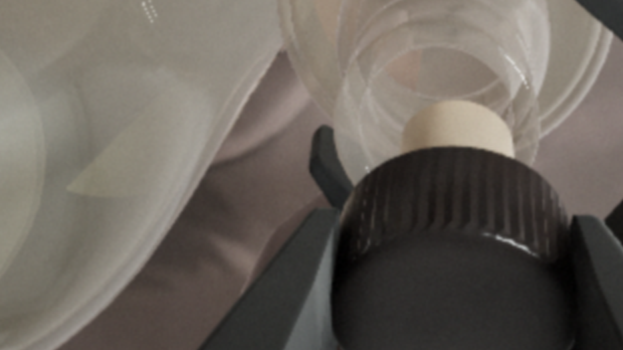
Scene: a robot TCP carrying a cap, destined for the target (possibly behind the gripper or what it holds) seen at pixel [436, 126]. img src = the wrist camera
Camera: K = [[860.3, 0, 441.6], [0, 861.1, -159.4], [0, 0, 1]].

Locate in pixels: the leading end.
(456, 139)
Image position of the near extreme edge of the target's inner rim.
(439, 46)
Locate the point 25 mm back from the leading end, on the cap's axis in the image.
(453, 304)
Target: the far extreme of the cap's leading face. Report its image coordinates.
(454, 180)
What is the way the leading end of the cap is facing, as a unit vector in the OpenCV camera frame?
[0.03, -0.42, 0.91]
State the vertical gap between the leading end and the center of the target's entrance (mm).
5 mm
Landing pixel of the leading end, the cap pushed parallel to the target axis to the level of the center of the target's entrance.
(456, 125)
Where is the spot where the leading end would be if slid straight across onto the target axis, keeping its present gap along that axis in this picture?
(435, 139)
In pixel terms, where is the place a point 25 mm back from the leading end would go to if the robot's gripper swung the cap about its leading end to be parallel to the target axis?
(455, 224)
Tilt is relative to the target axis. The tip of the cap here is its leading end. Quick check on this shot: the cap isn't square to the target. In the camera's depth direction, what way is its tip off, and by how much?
Toward the camera, 24°
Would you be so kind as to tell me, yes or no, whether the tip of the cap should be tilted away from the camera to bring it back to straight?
Yes
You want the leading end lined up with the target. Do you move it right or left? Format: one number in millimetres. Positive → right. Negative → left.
-3
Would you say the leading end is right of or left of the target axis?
right
